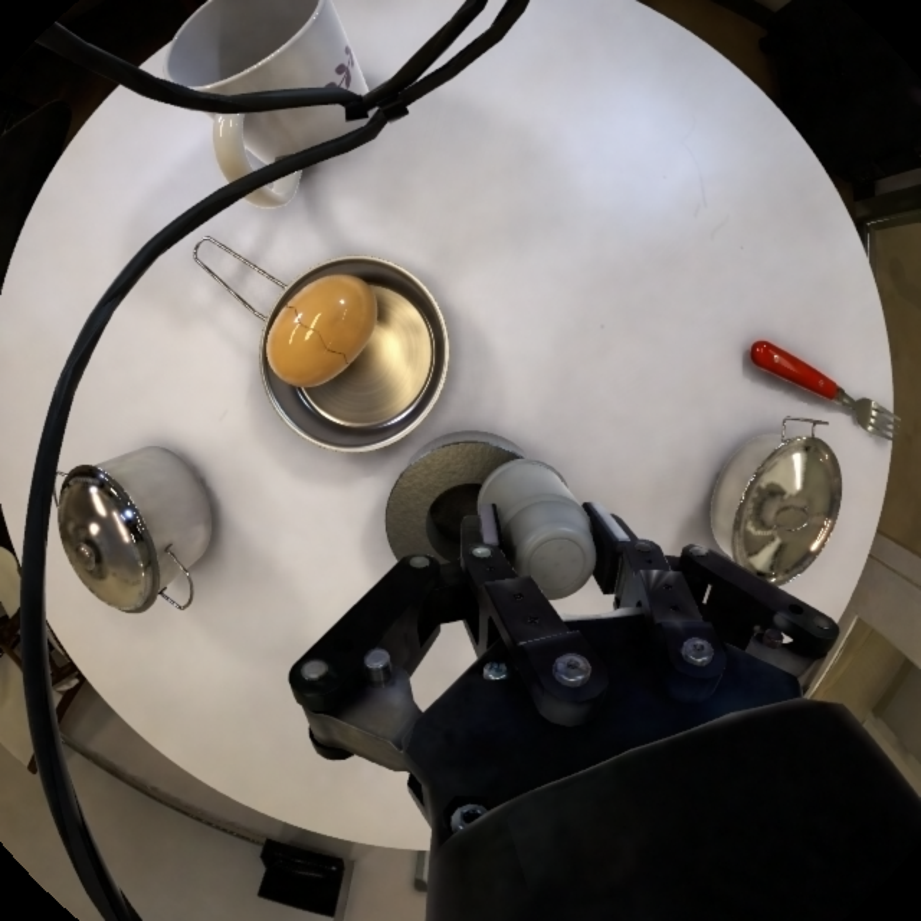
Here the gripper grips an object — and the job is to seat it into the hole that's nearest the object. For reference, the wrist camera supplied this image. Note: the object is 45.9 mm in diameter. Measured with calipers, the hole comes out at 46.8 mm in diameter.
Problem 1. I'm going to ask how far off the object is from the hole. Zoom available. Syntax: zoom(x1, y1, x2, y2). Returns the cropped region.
zoom(410, 330, 730, 650)
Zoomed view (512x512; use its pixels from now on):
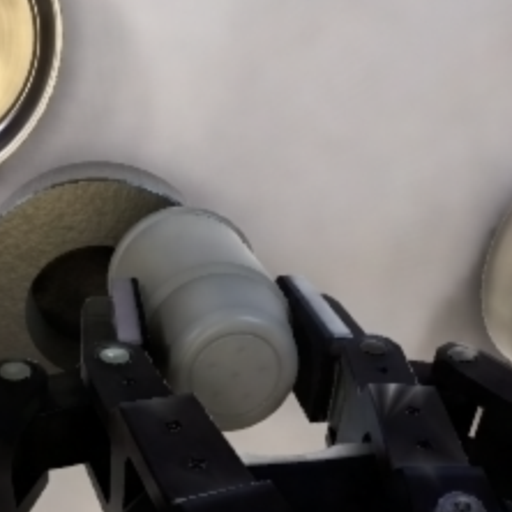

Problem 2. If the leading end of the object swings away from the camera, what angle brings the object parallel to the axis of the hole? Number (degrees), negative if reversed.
-3.4

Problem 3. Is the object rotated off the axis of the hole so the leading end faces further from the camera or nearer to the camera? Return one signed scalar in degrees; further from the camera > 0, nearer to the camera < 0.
3.4

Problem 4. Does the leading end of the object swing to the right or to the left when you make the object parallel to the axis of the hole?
Right

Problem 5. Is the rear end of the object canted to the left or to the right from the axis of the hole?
Right

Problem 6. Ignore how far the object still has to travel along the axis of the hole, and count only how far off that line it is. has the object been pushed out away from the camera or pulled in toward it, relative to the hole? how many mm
pulled in toward the camera, 9.3 mm

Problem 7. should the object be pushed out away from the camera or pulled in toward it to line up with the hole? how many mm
pushed out away from the camera, 9.3 mm
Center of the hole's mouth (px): [97, 314]
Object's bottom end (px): [182, 278]
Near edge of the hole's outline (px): [83, 246]
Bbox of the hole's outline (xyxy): [24, 245, 170, 378]
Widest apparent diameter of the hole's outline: 146 px
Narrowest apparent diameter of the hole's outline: 132 px
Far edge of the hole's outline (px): [110, 377]
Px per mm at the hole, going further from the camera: 2.9
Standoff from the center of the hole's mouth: 5.6 mm
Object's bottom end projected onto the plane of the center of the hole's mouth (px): [179, 272]
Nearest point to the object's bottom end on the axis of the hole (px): [97, 321]
